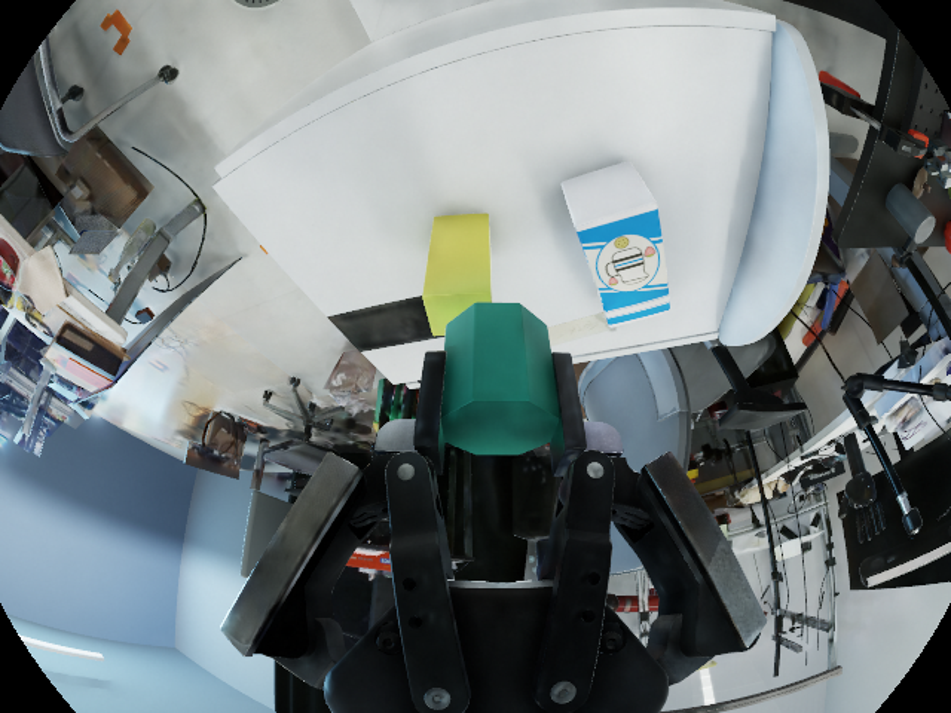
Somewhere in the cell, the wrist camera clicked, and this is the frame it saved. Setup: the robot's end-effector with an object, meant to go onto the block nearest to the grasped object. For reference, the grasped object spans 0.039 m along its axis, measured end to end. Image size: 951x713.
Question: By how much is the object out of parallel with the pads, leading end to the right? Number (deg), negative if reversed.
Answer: -1

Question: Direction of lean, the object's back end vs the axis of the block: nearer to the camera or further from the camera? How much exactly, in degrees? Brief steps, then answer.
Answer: Leading end at (496, 338)
30 mm back along its center line: (498, 406)
If it were straight, that would be at (498, 410)
The difference has a component of 3.6 px nearer to the camera
At about 1.28 px/mm, that's 3.6 / 1.28 = 2.8 mm
Its back end leans asin(2.8 / 30) = 5° that way, so its leading end points further from the camera
Answer: nearer, 5°

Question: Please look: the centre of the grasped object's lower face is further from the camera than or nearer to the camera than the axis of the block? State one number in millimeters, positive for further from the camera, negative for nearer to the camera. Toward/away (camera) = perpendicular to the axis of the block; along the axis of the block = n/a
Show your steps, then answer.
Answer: Leading end at (496, 338), block at (459, 316)
Gap along the axis ≈ 23.8 mm
Pushed straight on, it lands at (495, 292)
Its miss has a component of 24.7 px nearer to the camera
Scale that way ≈ 1.51 px/mm
Offset = 24.7 / 1.51 = 16.4 mm
Answer: -16.4
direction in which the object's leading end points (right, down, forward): [0.01, -0.78, 0.62]
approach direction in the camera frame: [0.01, -0.84, 0.55]
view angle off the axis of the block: 51°
